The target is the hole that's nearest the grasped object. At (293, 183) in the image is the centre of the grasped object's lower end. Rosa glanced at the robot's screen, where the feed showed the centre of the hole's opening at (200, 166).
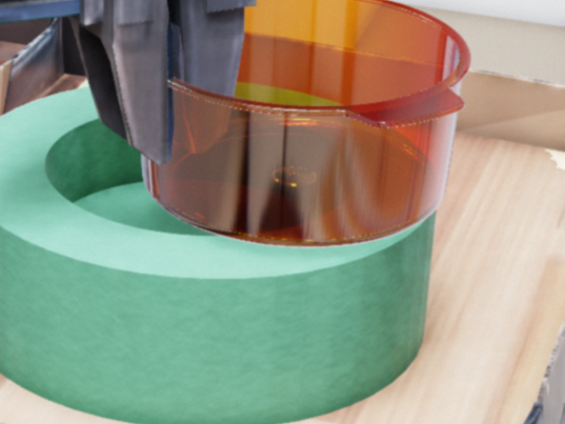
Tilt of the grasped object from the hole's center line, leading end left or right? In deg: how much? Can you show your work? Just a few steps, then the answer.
Leading end at (293, 183)
30 mm back along its center line: (299, 76)
If it were straight, that would be at (300, 76)
The difference has a component of 1.4 px left
At about 3.96 px/mm, that's 1.4 / 3.96 = 0.4 mm
Its tail end leans asin(0.4 / 30) = 1° that way, so its leading end points right
Final answer: right, 1°

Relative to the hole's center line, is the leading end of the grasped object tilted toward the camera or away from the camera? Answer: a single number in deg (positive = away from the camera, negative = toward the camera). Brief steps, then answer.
If it were straight, the grasped object would be seen about 65° from end-on
It's seen about 65° from end-on
Its tail end leans 65 - 65 = 0°
Final answer: 0

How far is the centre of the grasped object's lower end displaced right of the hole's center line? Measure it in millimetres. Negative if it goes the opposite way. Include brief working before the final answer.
Leading end at (293, 183), hole at (200, 166)
Gap along the axis ≈ 2.2 mm
Pushed straight in, it lands at (293, 191)
Its miss has a component of 93.9 px right
Scale that way ≈ 3.82 px/mm
Offset = 93.9 / 3.82 = 24.6 mm
Final answer: 24.6

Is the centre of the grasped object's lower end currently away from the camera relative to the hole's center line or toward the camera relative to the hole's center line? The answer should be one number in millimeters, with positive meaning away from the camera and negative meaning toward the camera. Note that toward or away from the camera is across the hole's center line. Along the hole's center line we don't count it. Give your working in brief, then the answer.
Leading end at (293, 183), hole at (200, 166)
Gap along the axis ≈ 2.2 mm
Pushed straight in, it lands at (293, 191)
Its miss has a component of 19.5 px toward the camera
Scale that way ≈ 1.6 px/mm
Offset = 19.5 / 1.6 = 12.2 mm
Final answer: -12.2
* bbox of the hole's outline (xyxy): [44, 106, 354, 235]
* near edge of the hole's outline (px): (193, 235)
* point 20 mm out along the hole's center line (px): (203, 97)
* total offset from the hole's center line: 27.4 mm
